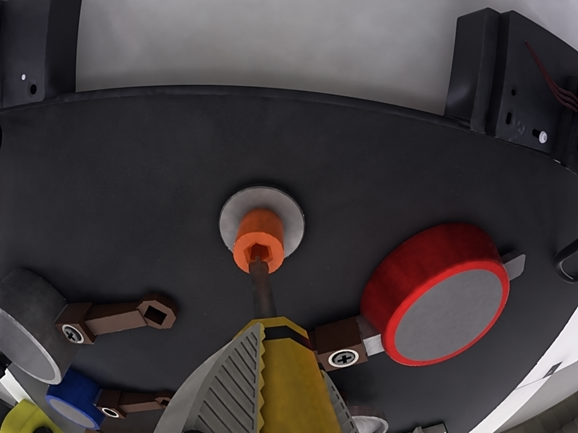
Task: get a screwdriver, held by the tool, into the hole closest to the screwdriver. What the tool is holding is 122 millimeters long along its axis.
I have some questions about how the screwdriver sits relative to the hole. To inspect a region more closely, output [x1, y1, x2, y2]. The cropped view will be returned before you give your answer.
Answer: [210, 210, 310, 310]
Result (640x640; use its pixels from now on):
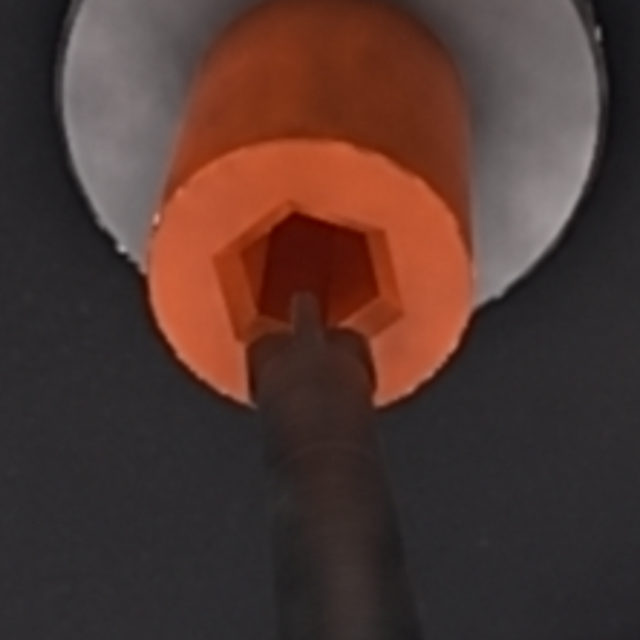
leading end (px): [306, 338]
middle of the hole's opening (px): [308, 286]
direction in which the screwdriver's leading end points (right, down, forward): [-0.16, -0.28, 0.95]
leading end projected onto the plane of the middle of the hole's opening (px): [309, 307]
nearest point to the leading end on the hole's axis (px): [305, 317]

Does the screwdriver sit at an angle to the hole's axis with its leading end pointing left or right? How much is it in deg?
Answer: left, 6°

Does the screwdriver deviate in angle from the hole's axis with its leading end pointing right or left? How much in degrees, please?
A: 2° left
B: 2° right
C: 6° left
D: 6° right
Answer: C

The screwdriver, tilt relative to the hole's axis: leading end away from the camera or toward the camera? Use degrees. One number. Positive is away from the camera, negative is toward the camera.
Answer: 9

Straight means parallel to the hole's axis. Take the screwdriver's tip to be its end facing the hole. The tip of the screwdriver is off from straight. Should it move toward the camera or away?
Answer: toward

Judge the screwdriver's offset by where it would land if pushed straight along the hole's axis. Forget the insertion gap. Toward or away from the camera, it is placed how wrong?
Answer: Too far away from the camera
